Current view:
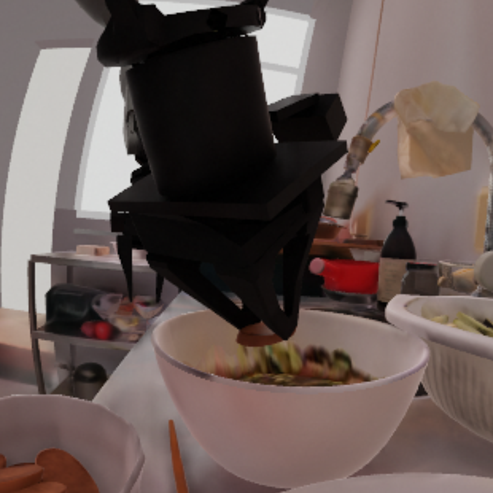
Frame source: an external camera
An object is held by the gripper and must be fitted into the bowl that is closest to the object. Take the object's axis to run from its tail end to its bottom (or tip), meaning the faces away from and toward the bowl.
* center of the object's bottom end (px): (267, 337)
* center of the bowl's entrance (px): (290, 334)
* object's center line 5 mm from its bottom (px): (267, 328)
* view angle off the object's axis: 75 degrees
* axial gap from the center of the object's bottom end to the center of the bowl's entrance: 3 mm
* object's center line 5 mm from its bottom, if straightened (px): (267, 328)
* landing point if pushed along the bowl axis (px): (267, 342)
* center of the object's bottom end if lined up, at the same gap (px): (291, 330)
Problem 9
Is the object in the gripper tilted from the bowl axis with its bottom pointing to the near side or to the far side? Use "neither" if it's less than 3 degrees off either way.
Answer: neither
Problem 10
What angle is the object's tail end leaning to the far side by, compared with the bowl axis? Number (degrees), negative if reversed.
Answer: 1
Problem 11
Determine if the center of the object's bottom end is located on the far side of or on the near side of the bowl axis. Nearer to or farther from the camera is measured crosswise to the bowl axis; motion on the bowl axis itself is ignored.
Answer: near side
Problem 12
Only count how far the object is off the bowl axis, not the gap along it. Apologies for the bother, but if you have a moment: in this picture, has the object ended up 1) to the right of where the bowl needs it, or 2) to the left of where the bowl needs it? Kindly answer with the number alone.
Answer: 2
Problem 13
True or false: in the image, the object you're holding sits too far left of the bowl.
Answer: True
